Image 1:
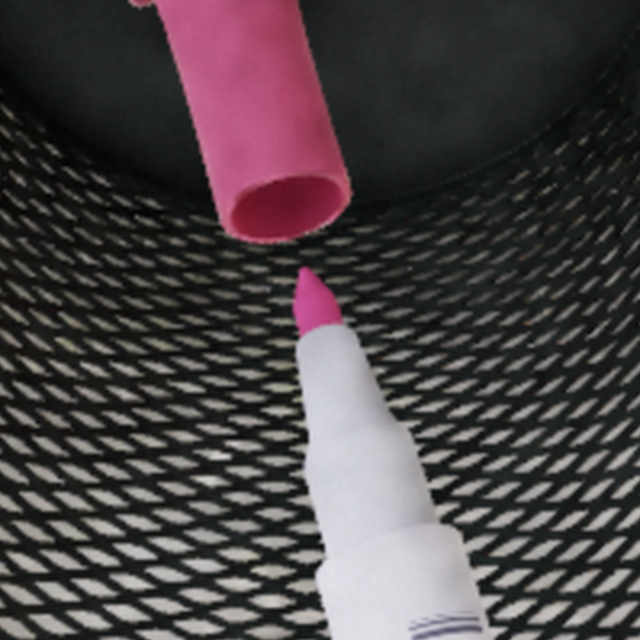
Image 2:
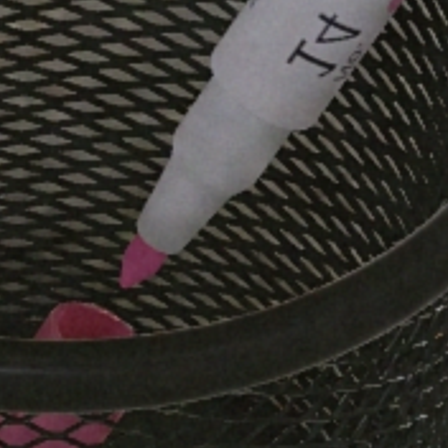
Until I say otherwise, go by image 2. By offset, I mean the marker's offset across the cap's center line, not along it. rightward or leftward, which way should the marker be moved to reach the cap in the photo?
rightward
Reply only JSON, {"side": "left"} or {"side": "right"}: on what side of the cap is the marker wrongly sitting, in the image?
{"side": "left"}
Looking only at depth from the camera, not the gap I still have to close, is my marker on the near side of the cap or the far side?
It's on the near side.
